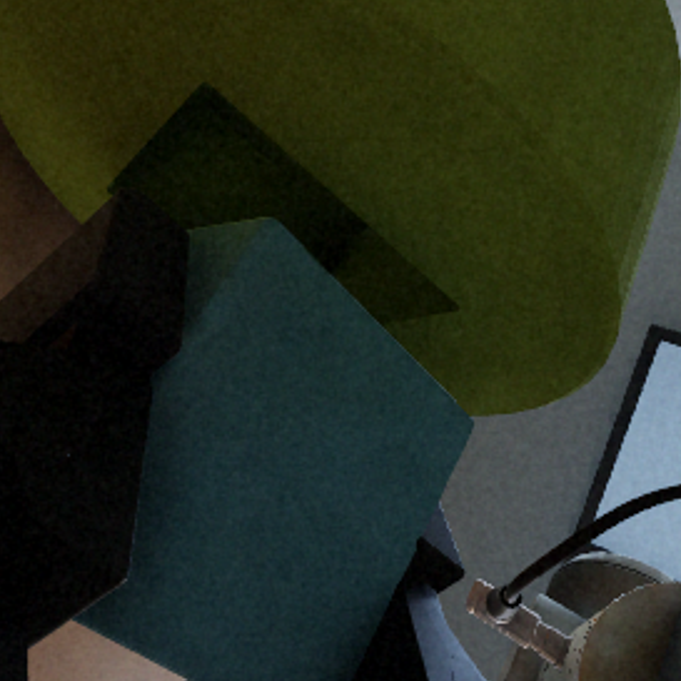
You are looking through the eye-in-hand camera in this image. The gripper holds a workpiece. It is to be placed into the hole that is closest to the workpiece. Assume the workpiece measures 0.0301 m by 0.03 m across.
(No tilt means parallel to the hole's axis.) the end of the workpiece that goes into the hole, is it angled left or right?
right
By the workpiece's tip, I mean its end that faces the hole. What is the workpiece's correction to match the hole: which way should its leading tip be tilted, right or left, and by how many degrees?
Left, 3 degrees
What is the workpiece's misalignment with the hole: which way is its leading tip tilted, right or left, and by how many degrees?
Right, 3 degrees
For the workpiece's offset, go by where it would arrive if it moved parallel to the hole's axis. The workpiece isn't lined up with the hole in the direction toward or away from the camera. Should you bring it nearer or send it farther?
Nearer
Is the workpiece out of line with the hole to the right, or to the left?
right
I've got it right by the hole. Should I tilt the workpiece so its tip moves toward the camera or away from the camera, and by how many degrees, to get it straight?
Tip away from the camera, 4°
